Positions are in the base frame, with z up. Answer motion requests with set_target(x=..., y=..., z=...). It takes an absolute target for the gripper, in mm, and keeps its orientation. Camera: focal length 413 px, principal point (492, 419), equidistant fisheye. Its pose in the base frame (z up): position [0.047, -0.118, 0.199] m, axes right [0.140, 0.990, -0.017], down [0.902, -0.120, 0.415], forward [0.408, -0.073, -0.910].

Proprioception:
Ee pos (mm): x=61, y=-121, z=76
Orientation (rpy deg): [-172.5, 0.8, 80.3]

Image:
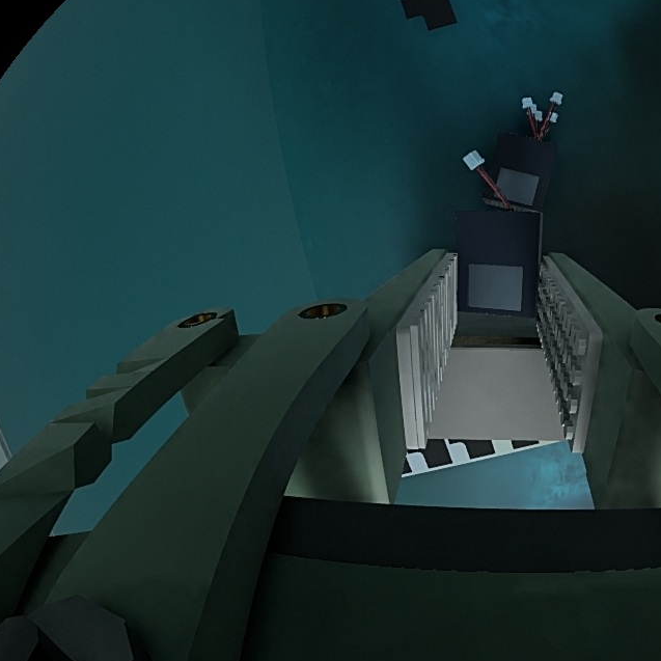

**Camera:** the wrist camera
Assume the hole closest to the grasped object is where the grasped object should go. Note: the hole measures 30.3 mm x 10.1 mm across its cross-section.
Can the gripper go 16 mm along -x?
set_target(x=45, y=-121, z=76)
